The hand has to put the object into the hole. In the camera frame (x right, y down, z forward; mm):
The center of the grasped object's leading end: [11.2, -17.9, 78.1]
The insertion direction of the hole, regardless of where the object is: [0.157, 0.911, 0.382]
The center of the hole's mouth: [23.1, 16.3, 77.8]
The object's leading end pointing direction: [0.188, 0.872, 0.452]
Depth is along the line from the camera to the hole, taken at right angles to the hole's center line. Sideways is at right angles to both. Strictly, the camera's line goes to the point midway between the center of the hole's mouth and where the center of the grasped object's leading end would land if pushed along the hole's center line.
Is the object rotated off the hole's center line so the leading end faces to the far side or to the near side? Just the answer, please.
far side
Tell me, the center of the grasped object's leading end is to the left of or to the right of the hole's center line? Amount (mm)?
left, 9.0 mm
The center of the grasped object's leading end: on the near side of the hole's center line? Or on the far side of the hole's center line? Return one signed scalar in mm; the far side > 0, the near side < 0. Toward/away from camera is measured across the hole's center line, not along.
12.1
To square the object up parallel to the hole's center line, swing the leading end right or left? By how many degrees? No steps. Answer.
left, 1°
